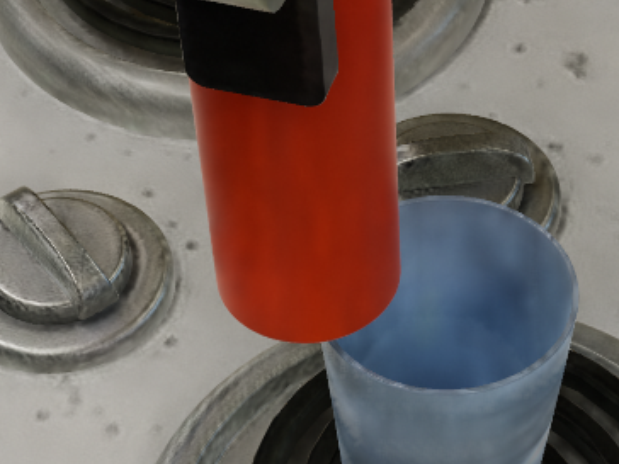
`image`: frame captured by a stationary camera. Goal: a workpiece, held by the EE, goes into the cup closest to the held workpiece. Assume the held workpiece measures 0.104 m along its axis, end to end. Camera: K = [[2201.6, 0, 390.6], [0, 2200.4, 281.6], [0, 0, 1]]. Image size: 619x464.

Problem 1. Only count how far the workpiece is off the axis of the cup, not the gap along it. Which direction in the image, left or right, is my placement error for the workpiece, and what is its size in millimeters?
Left, 24.8 mm
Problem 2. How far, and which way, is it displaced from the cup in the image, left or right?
24.8 mm left
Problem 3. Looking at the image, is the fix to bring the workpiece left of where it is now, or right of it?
The fix is to bring it right.
